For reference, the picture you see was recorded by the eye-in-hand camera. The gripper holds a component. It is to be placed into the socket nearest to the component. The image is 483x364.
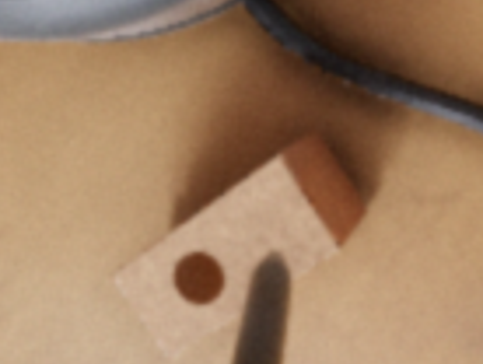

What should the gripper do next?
Swing the component's back end 9° to the left and 7° toward the top of the picture, pivoting on its leading end. Shift the component 19.5 mm to the left and 8.8 mm toward the bottom of the picture. Then slide it straight in.

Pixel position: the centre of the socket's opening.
[198, 278]

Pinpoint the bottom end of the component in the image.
[275, 254]

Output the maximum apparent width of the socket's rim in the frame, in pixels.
54 px

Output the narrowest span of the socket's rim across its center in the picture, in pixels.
50 px

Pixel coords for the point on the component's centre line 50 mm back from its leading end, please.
[257, 357]

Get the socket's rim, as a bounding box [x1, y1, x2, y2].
[173, 252, 224, 304]

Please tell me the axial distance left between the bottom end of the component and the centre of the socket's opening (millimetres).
8.9 mm

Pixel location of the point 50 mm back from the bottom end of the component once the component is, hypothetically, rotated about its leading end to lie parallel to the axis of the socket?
[213, 320]

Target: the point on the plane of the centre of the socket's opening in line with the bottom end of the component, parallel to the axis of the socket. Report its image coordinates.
[284, 245]
